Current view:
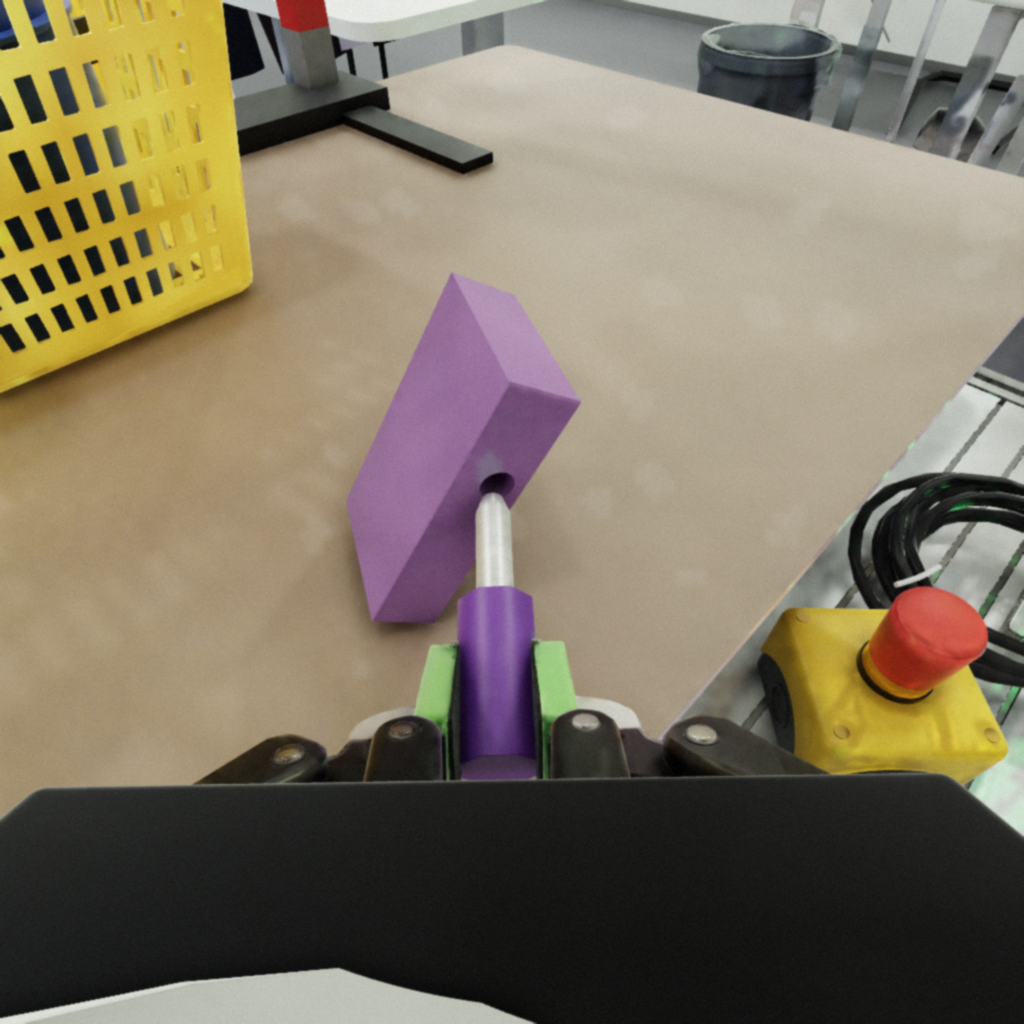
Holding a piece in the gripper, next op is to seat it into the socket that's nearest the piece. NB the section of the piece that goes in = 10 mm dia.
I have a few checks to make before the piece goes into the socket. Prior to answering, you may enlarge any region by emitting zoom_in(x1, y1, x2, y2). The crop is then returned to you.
zoom_in(450, 440, 640, 630)
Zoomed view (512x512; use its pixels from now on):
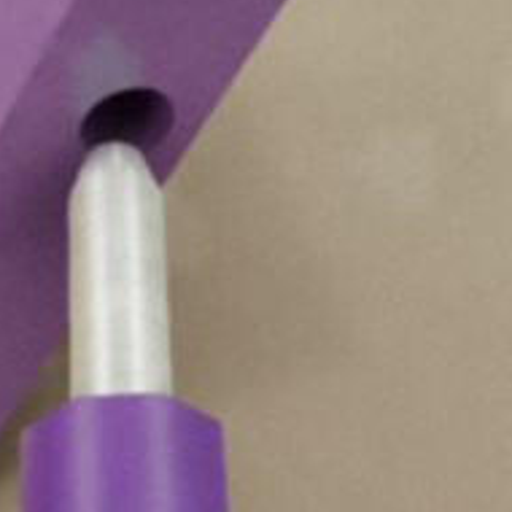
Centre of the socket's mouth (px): (127, 124)
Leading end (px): (114, 158)
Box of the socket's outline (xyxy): [79, 87, 174, 160]
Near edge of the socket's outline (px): (114, 93)
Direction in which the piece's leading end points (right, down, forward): [-0.04, -0.77, 0.63]
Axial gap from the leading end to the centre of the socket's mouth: 3.0 mm
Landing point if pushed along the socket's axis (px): (106, 139)
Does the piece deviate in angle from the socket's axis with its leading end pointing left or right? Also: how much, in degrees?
Right, 16 deg
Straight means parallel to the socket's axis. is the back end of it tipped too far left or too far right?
left
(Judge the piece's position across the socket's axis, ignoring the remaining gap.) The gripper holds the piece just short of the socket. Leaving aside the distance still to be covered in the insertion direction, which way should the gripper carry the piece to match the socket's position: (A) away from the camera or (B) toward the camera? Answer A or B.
B
